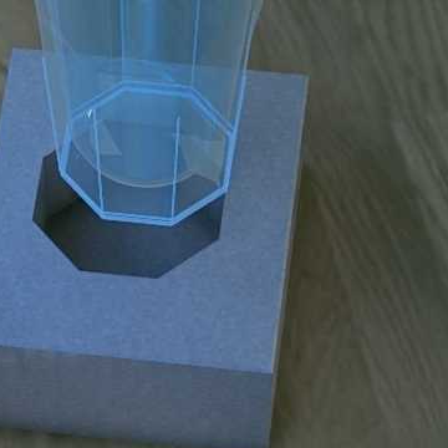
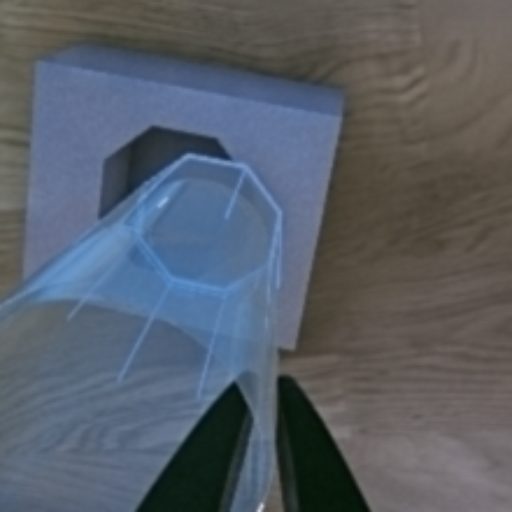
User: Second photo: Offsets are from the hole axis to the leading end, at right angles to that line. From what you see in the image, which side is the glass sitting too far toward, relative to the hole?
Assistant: The right
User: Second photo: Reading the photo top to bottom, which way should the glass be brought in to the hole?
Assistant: Toward the top
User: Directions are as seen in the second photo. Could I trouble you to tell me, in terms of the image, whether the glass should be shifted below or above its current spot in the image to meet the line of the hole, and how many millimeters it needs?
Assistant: Above, 6 mm
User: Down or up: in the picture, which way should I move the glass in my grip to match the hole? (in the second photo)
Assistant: up
